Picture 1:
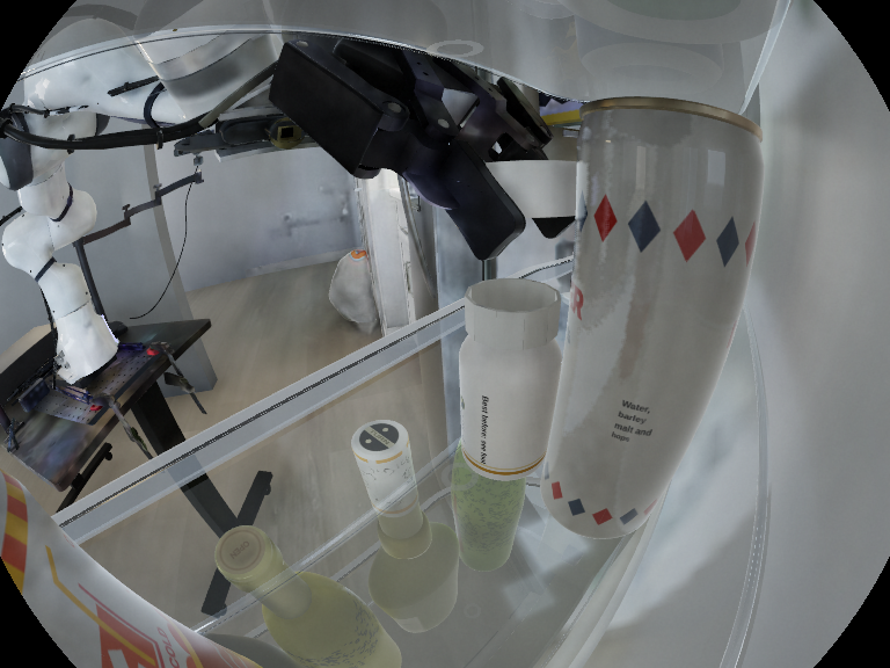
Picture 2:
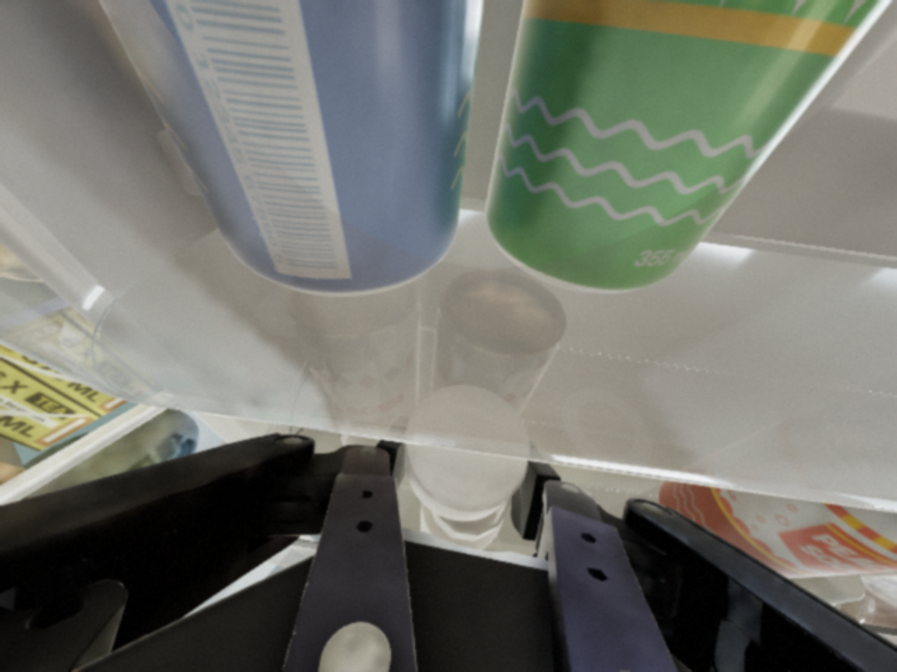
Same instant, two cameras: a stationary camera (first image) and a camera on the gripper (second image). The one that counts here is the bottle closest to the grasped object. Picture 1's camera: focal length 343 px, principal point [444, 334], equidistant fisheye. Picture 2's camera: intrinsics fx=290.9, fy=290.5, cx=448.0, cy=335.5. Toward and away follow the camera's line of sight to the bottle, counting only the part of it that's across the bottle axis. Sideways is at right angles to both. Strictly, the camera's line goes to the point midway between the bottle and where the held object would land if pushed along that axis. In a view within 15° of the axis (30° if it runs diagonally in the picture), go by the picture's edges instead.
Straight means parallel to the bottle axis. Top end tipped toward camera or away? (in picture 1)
away

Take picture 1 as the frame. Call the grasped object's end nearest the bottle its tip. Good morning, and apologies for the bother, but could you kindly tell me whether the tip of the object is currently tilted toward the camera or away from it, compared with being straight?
Toward

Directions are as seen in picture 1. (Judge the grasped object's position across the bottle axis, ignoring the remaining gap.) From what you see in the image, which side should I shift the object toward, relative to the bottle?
The left

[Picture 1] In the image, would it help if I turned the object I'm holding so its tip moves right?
No

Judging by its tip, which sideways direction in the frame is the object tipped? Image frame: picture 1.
Right

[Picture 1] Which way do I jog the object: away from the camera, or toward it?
toward

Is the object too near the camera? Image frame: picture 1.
No
